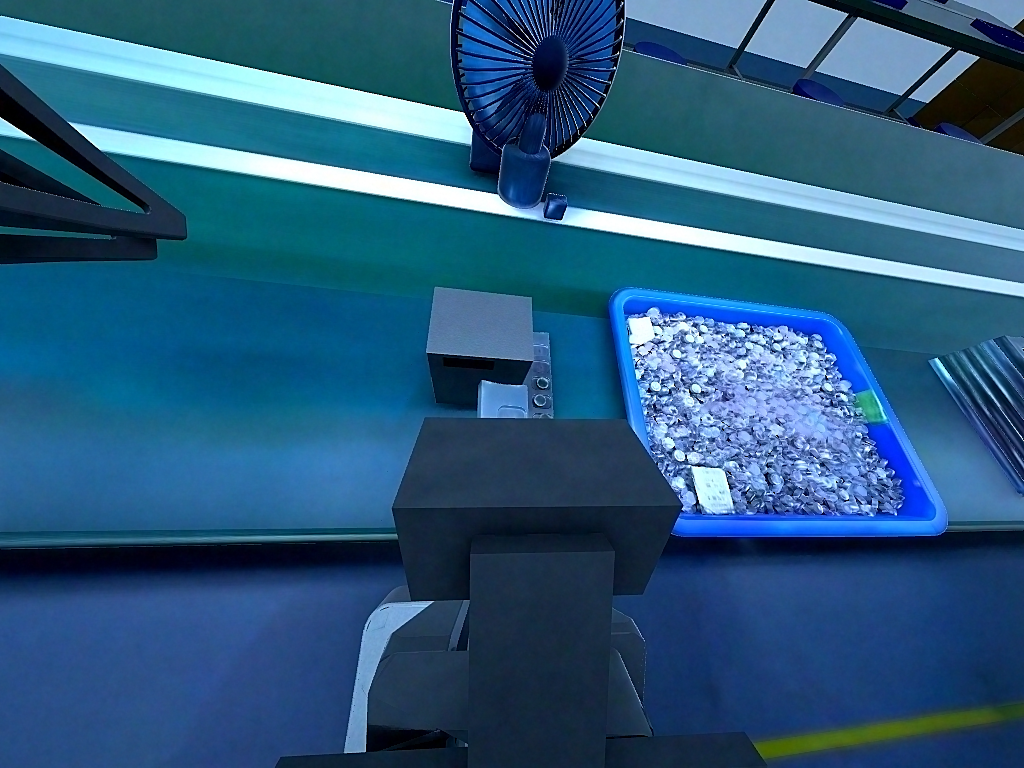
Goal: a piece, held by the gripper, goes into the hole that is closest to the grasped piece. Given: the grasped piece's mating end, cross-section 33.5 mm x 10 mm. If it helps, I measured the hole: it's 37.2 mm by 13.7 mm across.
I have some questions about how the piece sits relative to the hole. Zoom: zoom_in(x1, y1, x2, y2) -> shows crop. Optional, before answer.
zoom_in(380, 280, 610, 510)
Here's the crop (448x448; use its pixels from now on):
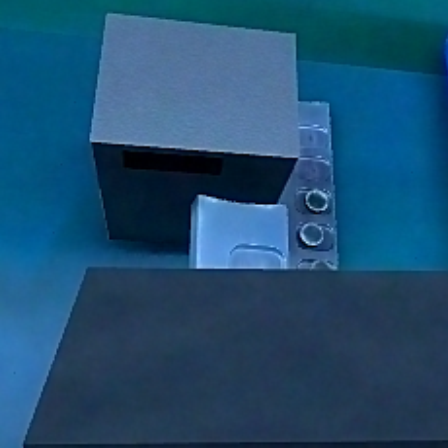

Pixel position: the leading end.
[239, 204]

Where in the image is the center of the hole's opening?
[173, 163]

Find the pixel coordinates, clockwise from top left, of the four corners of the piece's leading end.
[197, 193], [287, 204], [278, 214], [191, 204]

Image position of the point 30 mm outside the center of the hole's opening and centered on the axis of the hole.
[168, 238]

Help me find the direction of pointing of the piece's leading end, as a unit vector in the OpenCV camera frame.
[-0.01, -0.92, 0.40]

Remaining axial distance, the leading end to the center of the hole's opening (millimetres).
16.5 mm

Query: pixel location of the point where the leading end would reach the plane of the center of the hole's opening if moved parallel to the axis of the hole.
[239, 164]

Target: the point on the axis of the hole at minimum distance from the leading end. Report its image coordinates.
[170, 203]

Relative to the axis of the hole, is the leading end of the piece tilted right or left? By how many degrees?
Left, 1 deg

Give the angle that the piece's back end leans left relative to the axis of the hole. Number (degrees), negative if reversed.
-1

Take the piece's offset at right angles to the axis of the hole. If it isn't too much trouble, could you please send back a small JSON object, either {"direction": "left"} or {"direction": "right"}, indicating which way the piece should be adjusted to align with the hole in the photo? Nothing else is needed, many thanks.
{"direction": "left"}

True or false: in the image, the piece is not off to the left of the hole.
True

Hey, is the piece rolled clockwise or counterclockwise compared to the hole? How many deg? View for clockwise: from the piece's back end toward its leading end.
Clockwise, 9 deg
